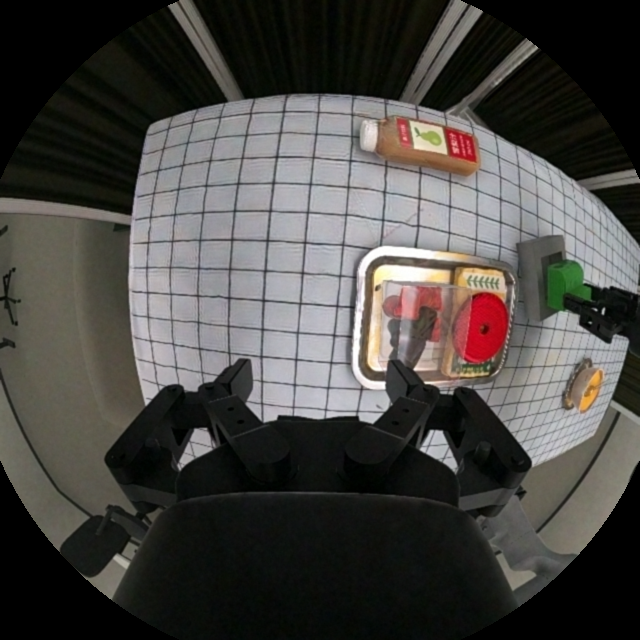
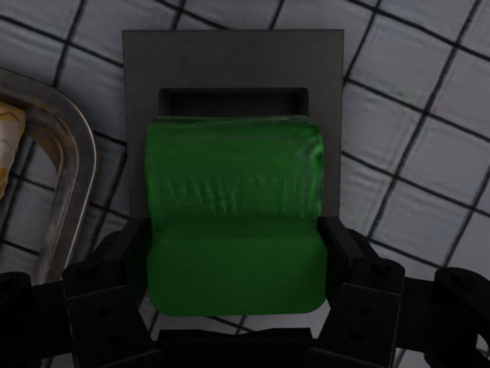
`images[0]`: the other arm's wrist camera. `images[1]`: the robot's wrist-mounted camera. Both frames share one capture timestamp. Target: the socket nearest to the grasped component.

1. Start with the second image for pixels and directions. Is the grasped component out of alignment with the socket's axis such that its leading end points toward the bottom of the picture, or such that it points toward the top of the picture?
Up

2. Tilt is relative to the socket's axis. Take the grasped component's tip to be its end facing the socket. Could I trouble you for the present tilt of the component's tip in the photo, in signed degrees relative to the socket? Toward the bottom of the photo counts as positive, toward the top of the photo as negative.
-7°

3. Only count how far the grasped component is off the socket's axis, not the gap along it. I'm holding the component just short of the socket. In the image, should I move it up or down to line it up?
up

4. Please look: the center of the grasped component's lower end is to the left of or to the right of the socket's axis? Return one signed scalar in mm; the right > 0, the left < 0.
-0.7
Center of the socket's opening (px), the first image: x=554, y=274
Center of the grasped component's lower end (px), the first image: x=557, y=281
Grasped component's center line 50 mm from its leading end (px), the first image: x=581, y=289
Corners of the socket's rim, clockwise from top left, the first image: x=540, y=257, x=561, y=250, x=565, y=290, x=544, y=300
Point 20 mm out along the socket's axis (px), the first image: x=563, y=276
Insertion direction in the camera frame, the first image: [0.01, -0.22, 0.98]
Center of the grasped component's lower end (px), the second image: x=232, y=187
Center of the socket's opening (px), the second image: x=234, y=162
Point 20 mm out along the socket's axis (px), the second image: x=233, y=167
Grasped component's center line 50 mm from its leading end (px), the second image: x=233, y=228
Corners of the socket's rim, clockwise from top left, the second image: x=157, y=88, x=309, y=87, x=306, y=232, x=162, y=234
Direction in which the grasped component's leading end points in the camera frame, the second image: [-0.03, -0.27, 0.96]
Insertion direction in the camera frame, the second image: [-0.02, -0.14, 0.99]
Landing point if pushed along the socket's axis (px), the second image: x=232, y=185
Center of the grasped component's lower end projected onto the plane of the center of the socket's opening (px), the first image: x=554, y=281

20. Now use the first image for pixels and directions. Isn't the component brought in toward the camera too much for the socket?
No

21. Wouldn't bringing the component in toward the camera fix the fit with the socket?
Yes

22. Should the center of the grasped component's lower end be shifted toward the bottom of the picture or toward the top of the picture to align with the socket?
Up

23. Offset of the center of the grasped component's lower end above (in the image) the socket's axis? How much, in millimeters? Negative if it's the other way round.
-10.2
